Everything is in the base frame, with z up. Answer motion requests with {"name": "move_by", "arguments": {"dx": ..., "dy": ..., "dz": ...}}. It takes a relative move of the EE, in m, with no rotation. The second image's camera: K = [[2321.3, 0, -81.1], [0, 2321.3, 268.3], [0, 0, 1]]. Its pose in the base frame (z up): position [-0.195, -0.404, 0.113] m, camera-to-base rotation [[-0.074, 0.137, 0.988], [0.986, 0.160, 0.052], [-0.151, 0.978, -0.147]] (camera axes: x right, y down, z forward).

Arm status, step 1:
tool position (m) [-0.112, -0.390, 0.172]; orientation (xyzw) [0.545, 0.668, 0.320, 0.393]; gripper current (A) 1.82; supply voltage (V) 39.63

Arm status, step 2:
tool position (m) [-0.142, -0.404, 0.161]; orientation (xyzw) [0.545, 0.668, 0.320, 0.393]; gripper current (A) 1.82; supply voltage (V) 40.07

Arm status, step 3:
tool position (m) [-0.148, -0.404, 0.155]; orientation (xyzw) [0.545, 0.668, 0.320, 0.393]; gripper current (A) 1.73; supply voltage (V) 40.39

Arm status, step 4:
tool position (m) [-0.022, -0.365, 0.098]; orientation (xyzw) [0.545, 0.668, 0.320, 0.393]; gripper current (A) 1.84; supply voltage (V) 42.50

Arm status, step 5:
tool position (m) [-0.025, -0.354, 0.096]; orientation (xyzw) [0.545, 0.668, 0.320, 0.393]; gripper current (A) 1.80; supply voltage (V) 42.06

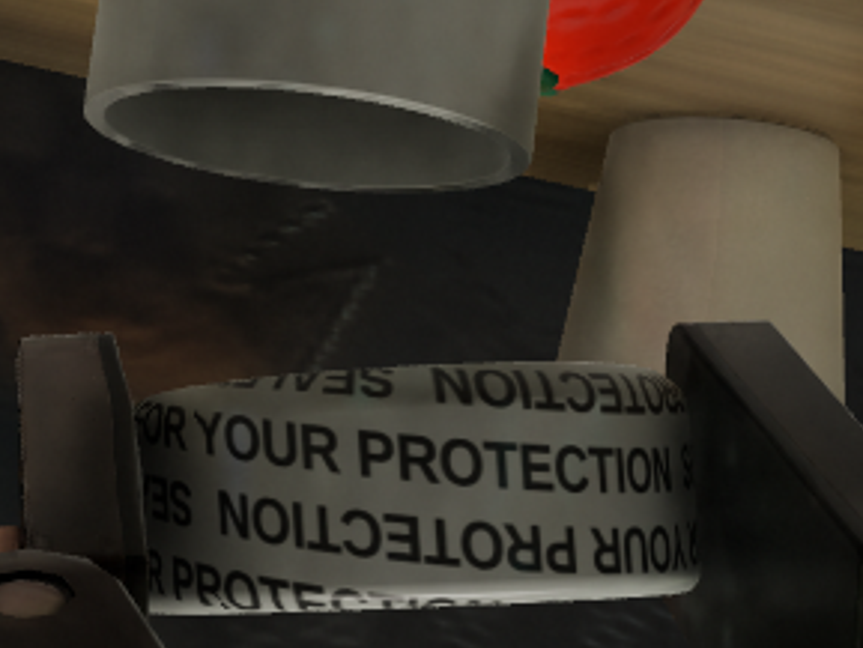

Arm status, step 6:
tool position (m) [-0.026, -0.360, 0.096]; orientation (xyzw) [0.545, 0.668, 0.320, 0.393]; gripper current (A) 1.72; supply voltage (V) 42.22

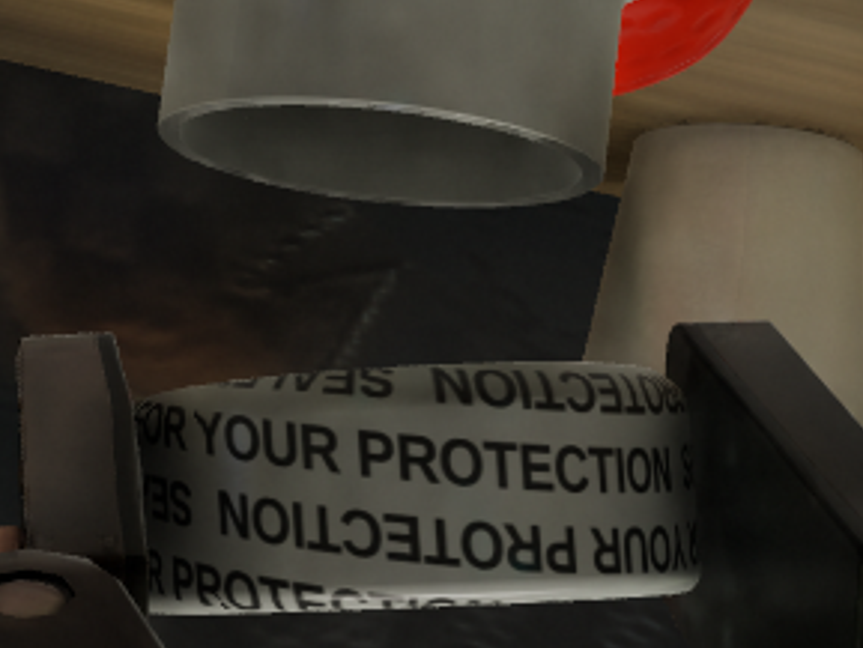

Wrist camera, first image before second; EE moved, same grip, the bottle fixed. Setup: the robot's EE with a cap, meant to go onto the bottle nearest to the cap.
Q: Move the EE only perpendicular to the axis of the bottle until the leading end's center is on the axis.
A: {"name": "move_by", "arguments": {"dx": 0.000, "dy": -0.003, "dz": 0.000}}
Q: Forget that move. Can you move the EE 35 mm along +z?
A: {"name": "move_by", "arguments": {"dx": 0.000, "dy": 0.000, "dz": 0.035}}
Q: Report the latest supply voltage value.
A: 42.22 V
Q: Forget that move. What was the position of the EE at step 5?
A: [-0.025, -0.354, 0.096]
